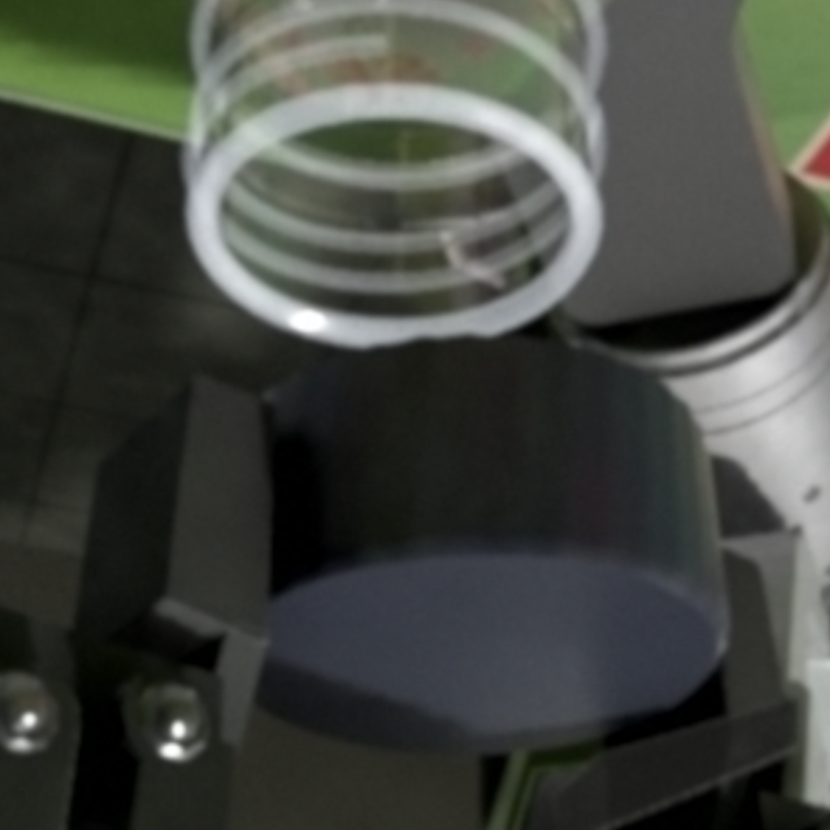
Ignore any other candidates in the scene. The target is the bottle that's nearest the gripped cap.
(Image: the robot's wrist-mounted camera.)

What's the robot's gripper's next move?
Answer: Tilt the gripped cap's back end 3° away from the camera, pivoting on its leading end. Shift the gripped cap 6.4 mm left and 15.2 mm towards the camera. Then push it straight on.
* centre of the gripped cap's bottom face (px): [467, 474]
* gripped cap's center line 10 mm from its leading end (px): [470, 581]
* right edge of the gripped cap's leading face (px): [704, 471]
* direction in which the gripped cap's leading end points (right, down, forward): [-0.03, -0.78, 0.63]
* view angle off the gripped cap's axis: 59°
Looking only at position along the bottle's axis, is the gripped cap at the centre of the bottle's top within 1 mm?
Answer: no
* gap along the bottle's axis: 13.0 mm
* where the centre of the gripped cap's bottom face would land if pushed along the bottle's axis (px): [466, 345]
